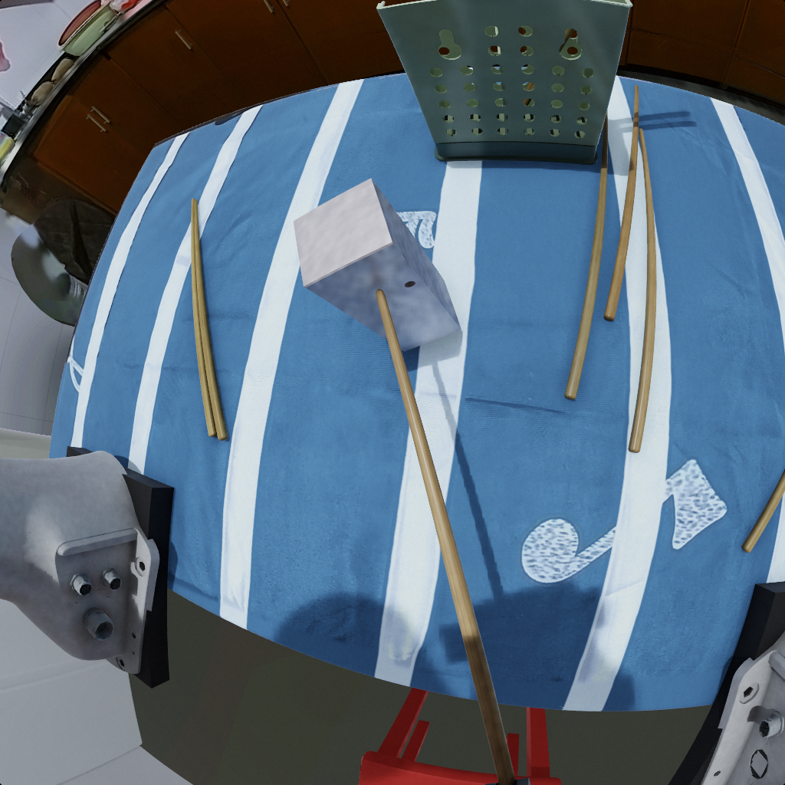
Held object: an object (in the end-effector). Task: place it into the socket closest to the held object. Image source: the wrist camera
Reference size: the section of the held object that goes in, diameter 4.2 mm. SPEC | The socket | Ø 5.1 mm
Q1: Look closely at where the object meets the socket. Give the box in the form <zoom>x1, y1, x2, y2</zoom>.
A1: <zoom>320, 240, 430, 350</zoom>
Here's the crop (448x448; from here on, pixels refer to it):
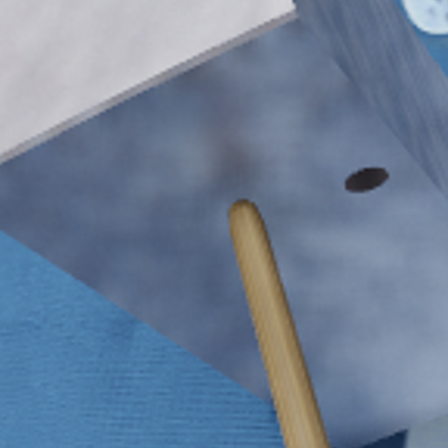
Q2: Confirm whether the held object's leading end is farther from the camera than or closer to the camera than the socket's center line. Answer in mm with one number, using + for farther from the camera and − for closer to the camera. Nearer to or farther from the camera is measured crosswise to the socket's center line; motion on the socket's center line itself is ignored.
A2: -5.6
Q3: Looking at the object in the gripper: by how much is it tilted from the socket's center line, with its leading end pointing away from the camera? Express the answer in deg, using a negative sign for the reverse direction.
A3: 1
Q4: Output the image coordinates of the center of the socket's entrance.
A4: [366, 179]
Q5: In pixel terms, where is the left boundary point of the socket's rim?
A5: [344, 186]
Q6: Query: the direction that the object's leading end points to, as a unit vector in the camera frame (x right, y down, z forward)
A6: [-0.24, -0.93, 0.27]
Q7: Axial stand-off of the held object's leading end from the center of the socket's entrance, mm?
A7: 1.8 mm
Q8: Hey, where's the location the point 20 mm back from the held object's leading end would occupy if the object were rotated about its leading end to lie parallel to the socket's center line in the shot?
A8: [285, 368]
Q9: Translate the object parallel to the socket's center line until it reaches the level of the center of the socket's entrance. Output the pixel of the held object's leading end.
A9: [237, 190]
